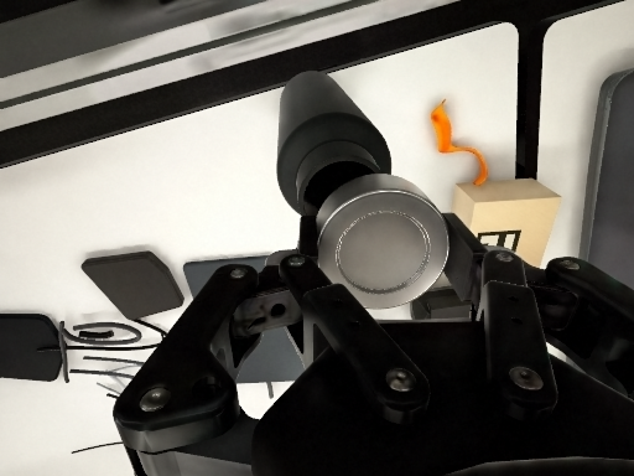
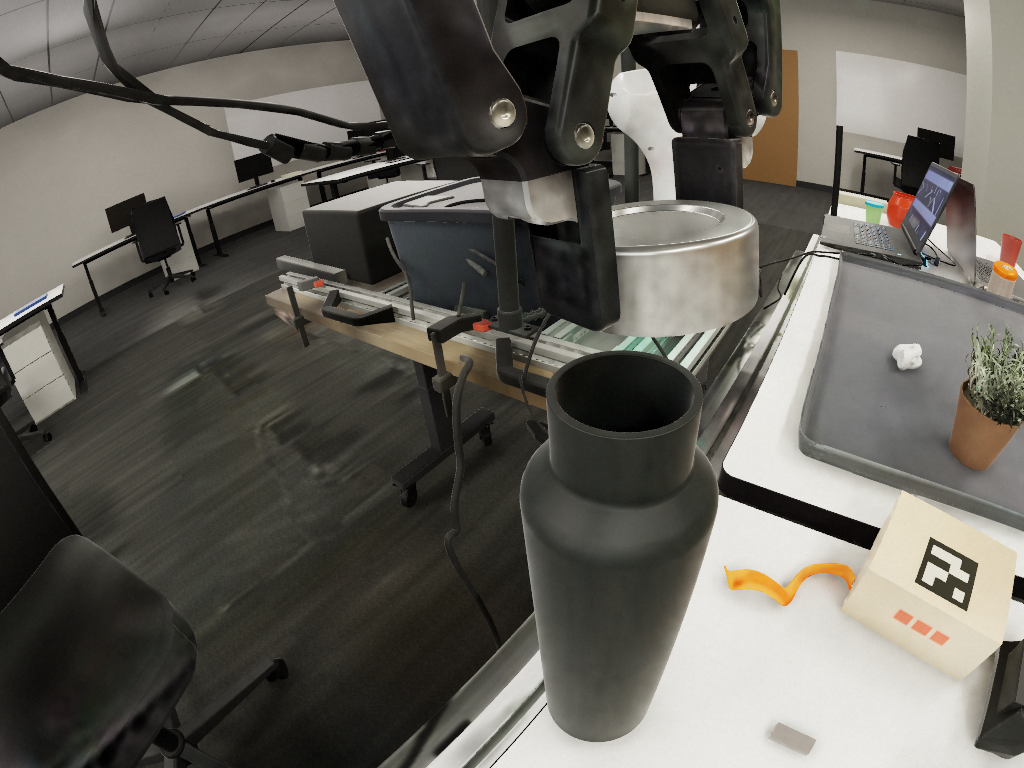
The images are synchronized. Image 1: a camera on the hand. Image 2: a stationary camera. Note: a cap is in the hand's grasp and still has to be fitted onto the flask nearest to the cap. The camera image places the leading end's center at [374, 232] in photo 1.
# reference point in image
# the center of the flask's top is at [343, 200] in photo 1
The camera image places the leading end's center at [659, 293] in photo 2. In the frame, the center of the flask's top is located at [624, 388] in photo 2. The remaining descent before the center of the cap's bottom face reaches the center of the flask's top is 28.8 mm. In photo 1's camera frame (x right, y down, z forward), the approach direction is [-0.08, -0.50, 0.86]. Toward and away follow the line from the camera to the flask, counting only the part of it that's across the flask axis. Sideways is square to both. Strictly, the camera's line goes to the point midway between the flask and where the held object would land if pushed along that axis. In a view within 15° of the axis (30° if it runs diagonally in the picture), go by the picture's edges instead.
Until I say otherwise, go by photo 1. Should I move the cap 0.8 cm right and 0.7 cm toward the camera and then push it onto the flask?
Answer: Not yet. That move goes the wrong way. Swing the cap's rear end 5 degrees away from the camera, pivoting on its leading end. Move the cap 0.8 cm left and 0.7 cm toward the camera. Then guide it straight on.
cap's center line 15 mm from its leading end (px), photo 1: [380, 247]
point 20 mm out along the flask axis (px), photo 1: [349, 217]
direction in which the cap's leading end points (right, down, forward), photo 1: [-0.02, -0.43, 0.90]
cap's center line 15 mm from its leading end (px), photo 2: [655, 242]
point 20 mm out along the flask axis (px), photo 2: [626, 329]
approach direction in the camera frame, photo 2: [0.10, 0.84, 0.53]
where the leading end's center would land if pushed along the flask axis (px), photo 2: [655, 379]
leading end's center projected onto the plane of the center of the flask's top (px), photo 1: [363, 206]
